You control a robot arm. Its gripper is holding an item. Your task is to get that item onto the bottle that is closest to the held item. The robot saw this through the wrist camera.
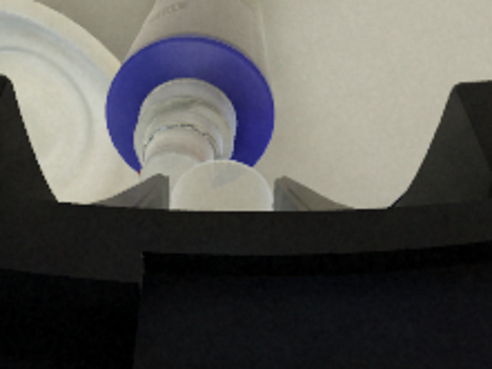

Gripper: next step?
Shift the item 11.1 mm to the left and 2.9 mm away from the viewer. Then push it straight on.
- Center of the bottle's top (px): (174, 185)
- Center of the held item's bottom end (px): (221, 203)
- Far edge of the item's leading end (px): (216, 245)
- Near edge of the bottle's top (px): (178, 152)
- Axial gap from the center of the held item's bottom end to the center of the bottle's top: 13.6 mm
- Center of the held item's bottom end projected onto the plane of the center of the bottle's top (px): (222, 179)
